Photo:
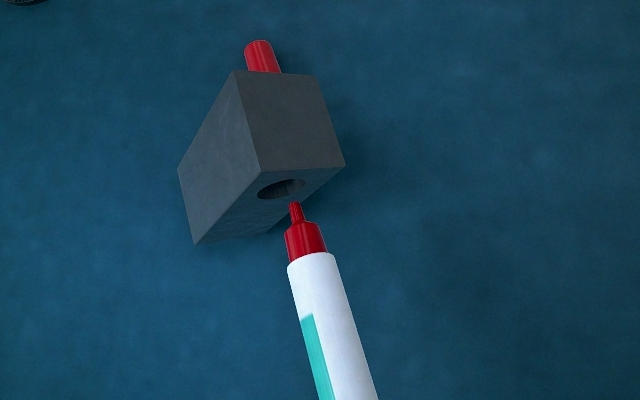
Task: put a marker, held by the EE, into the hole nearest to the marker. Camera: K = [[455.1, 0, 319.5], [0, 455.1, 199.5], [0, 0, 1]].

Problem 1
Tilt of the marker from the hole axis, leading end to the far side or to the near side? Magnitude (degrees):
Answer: far side, 12°
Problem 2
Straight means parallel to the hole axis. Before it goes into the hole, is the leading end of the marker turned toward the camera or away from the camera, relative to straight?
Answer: away
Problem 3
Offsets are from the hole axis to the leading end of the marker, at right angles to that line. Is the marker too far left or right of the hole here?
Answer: right
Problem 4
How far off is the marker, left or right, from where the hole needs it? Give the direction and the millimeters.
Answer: 2.9 mm right
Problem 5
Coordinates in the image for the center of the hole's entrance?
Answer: (281, 189)
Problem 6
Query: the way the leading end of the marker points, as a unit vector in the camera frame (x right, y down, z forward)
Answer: [-0.26, -0.85, 0.46]
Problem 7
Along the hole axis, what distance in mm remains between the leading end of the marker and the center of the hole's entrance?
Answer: 6.5 mm
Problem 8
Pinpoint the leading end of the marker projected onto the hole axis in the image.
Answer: (286, 206)
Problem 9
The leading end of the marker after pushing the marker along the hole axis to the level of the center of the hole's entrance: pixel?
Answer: (289, 187)
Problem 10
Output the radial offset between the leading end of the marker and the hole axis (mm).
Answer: 2.9 mm
